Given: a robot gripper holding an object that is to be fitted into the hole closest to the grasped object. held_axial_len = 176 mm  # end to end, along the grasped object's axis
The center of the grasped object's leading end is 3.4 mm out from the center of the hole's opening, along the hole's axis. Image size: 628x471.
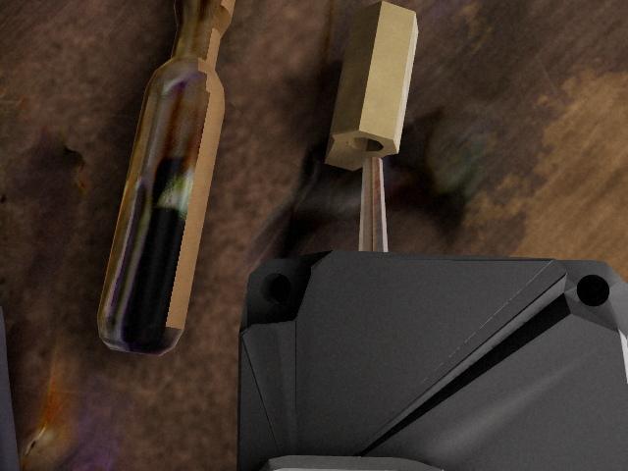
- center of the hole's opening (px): (365, 144)
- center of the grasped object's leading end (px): (372, 160)
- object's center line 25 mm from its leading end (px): (373, 236)
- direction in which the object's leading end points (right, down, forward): [0.02, -0.98, 0.21]
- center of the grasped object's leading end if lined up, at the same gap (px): (363, 154)
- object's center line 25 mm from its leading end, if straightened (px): (359, 235)

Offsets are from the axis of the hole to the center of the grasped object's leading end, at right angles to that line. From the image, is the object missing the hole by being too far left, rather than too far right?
No

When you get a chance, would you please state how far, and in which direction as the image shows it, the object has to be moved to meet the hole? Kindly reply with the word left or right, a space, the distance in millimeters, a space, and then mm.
left 3.1 mm

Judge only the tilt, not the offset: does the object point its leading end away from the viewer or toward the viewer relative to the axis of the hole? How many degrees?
away, 0.4°

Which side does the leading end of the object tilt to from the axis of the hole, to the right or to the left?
left

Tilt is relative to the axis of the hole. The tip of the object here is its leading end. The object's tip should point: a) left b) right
b

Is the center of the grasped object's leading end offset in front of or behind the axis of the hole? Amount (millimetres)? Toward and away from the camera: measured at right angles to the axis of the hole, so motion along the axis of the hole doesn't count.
behind, 3.4 mm

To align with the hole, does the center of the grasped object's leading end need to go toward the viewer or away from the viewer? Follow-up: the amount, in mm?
toward, 3.4 mm
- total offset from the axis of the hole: 4.6 mm
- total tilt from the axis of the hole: 9.6°
